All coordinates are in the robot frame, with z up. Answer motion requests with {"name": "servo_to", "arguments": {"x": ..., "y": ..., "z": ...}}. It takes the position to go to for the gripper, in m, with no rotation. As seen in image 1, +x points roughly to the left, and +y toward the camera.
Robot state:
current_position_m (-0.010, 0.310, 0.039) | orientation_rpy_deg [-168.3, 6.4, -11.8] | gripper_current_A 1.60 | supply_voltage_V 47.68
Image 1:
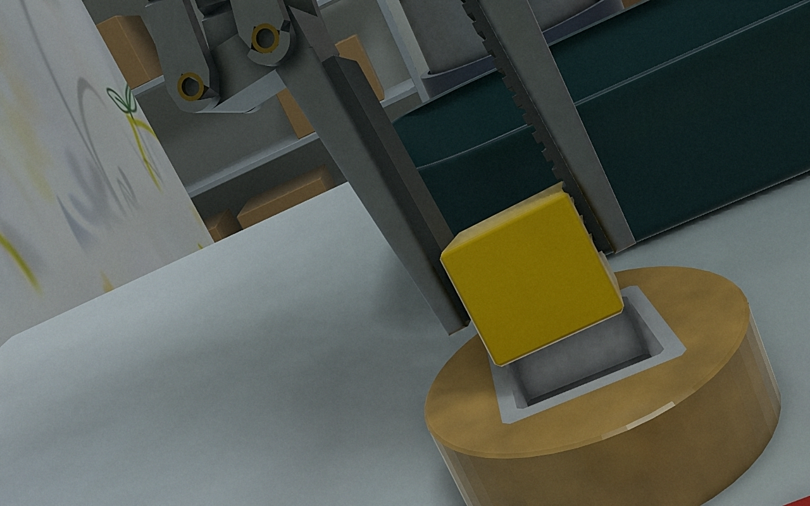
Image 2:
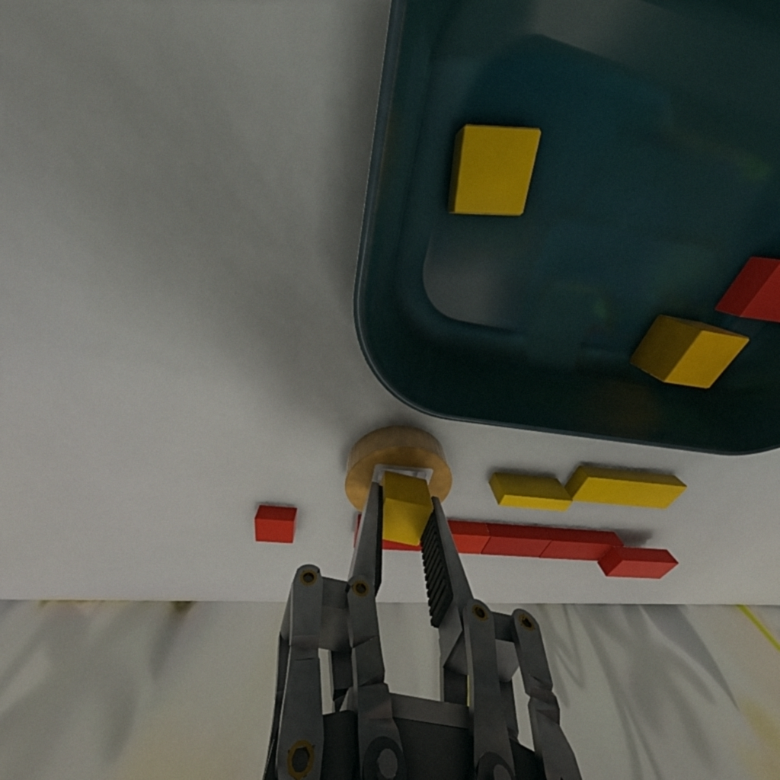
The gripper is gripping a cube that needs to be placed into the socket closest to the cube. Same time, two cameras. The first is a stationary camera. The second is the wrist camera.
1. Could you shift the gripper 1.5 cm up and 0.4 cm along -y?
{"name": "servo_to", "arguments": {"x": -0.010, "y": 0.306, "z": 0.054}}
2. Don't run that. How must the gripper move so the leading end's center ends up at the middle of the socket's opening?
{"name": "servo_to", "arguments": {"x": -0.010, "y": 0.312, "z": 0.033}}
